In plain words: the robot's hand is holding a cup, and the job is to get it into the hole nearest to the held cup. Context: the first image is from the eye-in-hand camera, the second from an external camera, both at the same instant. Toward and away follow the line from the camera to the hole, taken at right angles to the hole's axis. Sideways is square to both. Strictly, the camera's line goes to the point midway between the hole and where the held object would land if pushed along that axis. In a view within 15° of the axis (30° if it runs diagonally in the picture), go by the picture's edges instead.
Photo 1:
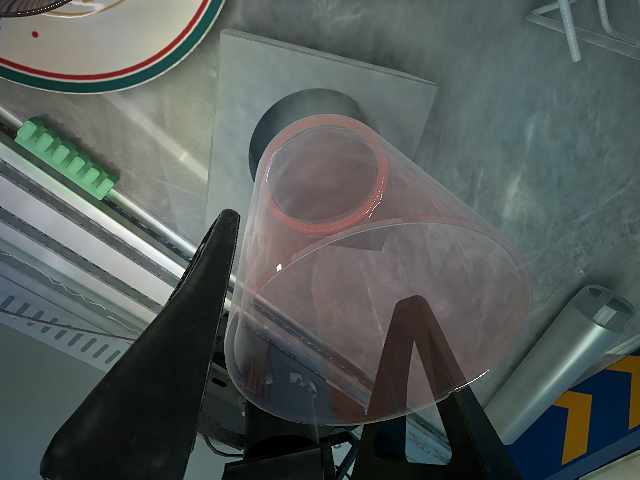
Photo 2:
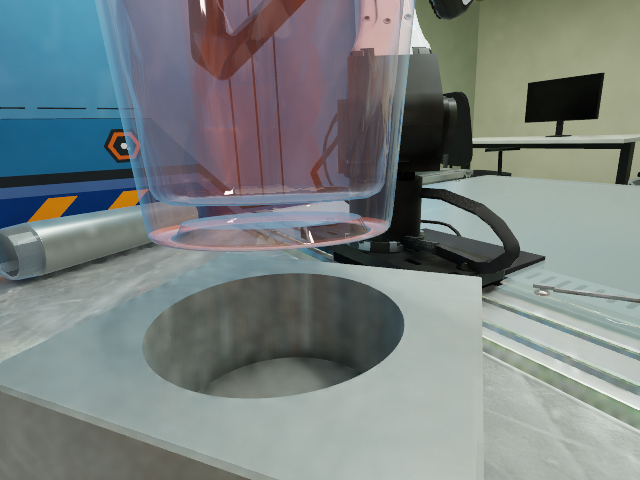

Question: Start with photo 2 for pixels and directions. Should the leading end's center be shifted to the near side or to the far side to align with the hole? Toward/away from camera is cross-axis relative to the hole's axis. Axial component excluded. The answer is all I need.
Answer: near side

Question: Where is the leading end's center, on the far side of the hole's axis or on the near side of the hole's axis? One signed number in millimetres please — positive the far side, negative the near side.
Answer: 1

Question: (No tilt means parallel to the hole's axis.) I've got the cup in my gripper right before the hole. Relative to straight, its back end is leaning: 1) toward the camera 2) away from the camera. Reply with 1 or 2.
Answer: 2

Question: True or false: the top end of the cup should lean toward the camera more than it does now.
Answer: True
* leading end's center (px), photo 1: (323, 179)
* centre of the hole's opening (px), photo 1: (317, 160)
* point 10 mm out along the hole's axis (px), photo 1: (319, 166)
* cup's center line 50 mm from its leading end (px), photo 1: (347, 244)
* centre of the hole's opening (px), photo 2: (277, 316)
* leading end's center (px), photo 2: (274, 231)
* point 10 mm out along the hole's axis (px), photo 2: (275, 282)
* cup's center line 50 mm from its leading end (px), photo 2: (263, 30)
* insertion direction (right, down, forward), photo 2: [0.03, 0.96, 0.26]
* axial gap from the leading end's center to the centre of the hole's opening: 24 mm
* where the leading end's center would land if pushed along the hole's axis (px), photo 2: (279, 314)
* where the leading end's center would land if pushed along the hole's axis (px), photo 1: (316, 162)

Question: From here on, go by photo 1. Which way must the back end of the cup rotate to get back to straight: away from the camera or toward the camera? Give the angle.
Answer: Toward the camera, 6°

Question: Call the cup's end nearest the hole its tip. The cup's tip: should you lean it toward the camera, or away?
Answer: away
